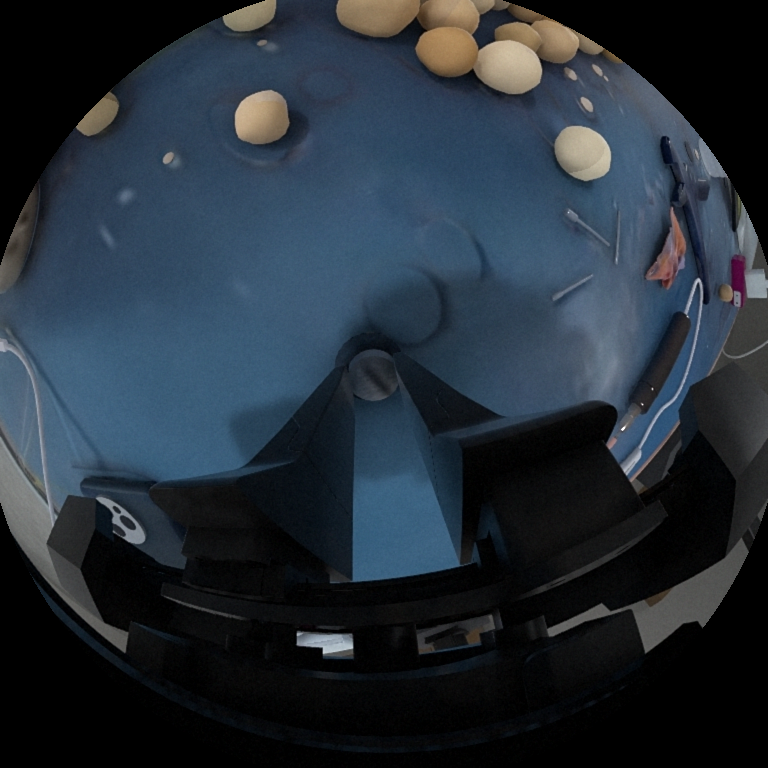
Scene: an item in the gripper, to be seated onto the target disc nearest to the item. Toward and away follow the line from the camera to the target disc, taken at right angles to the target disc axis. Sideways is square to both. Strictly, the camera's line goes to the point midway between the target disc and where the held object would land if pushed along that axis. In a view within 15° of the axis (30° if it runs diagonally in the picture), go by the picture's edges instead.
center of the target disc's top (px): (370, 367)
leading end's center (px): (373, 372)
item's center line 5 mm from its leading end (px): (373, 378)
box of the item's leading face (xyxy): [348, 349, 397, 392]
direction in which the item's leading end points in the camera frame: [-0.06, -0.52, 0.85]
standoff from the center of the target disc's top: 5.7 mm
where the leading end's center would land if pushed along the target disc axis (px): (371, 367)
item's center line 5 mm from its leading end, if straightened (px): (375, 376)
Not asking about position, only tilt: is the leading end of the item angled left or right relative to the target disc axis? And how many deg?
right, 11°
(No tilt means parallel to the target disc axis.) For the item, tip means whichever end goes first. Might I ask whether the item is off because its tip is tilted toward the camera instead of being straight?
Yes
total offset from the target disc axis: 0.4 mm
